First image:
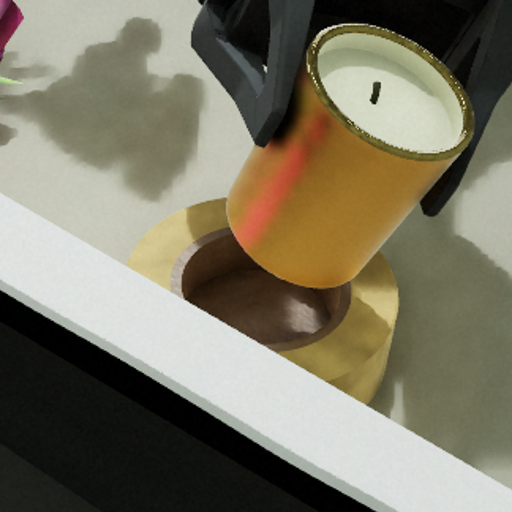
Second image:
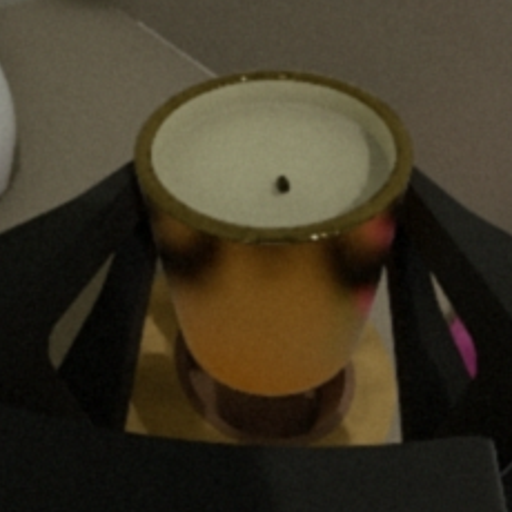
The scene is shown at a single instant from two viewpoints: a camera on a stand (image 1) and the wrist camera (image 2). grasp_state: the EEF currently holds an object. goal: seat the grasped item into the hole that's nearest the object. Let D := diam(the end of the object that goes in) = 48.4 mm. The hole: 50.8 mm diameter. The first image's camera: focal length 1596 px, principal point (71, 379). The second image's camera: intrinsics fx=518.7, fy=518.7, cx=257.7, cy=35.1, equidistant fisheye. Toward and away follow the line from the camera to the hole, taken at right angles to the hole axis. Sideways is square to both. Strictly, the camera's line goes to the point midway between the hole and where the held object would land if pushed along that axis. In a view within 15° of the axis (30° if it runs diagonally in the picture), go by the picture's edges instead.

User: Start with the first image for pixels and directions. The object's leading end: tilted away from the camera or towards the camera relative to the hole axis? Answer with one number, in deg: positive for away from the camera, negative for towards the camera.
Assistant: 1
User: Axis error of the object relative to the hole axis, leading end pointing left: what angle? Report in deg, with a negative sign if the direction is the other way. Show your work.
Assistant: Leading end at (293, 231)
50 mm back along its center line: (371, 119)
If it were straight, that would be at (311, 102)
The difference has a component of 61.5 px right
At about 3.55 px/mm, that's 61.5 / 3.55 = 17.3 mm
Its back end leans asin(17.3 / 50) = 20° that way, so its leading end points left
Final answer: 20
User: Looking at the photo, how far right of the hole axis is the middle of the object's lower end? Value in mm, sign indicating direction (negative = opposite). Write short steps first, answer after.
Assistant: Leading end at (293, 231), hole at (260, 286)
Gap along the axis ≈ 24.5 mm
Pushed straight in, it lands at (285, 288)
Its miss has a component of 24.8 px right
Scale that way ≈ 3.15 px/mm
Offset = 24.8 / 3.15 = 7.9 mm
Final answer: 7.9
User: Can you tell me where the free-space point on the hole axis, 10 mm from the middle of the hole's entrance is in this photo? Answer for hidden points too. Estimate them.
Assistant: (263, 263)
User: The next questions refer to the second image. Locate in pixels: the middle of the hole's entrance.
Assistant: (269, 362)
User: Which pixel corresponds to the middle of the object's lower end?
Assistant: (273, 321)
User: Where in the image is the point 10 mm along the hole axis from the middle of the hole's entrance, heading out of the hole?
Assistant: (281, 348)
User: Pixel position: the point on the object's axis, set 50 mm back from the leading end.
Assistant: (273, 185)
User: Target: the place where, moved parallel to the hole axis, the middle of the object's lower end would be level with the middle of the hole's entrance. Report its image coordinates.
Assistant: (244, 359)
